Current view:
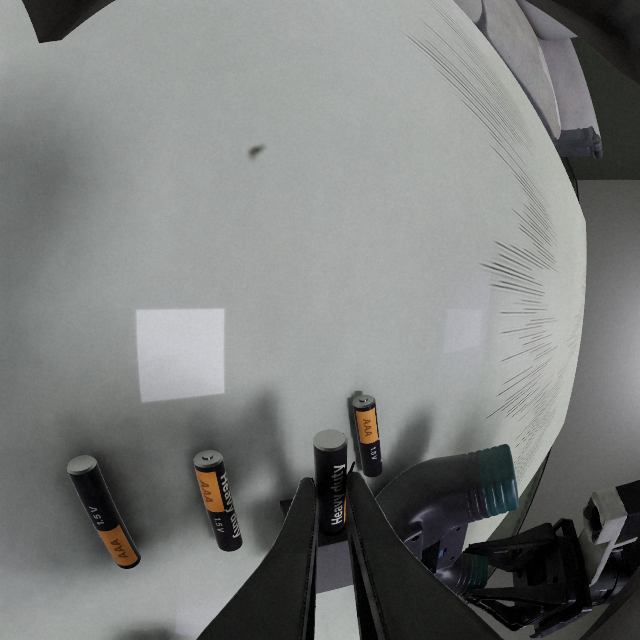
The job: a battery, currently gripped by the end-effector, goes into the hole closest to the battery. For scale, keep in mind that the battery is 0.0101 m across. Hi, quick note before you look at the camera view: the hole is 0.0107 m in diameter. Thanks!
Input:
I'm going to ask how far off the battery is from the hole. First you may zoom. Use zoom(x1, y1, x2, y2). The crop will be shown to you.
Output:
zoom(270, 430, 390, 550)
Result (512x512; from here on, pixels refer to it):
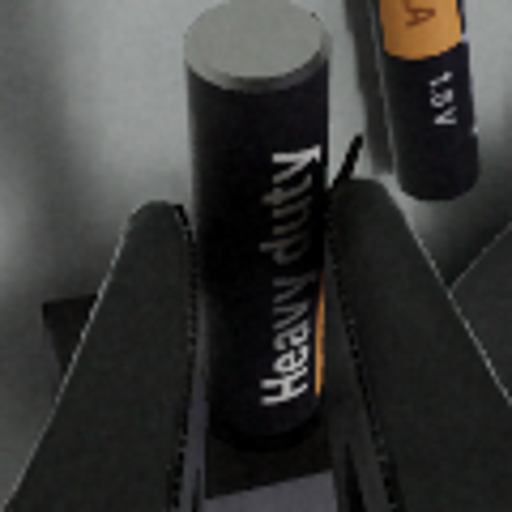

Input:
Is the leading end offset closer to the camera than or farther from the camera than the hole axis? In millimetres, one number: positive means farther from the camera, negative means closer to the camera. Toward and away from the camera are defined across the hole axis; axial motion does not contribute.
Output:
0.3

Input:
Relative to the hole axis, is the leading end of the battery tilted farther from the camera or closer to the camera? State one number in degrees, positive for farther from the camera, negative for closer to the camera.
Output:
9.5

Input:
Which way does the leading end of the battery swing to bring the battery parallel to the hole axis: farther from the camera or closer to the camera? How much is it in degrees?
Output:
closer, 9.5 deg

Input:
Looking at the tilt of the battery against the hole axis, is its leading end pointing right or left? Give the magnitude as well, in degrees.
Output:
right, 0.5 deg
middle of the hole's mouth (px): (262, 410)
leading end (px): (262, 399)
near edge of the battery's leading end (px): (262, 443)
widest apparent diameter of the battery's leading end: 111 px
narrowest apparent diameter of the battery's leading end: 85 px
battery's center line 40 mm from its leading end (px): (257, 81)
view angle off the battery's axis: 34.3 deg
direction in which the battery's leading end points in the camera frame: [0.03, 0.95, 0.32]
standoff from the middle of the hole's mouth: 1.3 mm
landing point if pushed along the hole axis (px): (262, 408)
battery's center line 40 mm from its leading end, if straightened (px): (263, 28)
